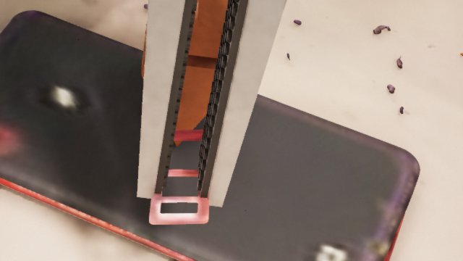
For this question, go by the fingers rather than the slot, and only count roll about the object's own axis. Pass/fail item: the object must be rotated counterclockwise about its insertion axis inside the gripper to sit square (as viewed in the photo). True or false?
False

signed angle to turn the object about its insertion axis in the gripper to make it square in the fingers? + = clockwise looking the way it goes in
+7°

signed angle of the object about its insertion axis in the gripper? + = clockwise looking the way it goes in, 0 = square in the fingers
-7°

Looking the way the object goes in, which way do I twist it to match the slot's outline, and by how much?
Clockwise, 6°

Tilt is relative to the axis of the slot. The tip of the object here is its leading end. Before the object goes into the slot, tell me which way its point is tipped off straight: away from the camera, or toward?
Away

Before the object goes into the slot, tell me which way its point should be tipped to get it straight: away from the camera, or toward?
Toward

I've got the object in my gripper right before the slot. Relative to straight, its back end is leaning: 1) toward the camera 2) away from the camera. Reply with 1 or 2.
1

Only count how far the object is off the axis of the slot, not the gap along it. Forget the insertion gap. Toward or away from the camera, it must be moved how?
Away from the camera
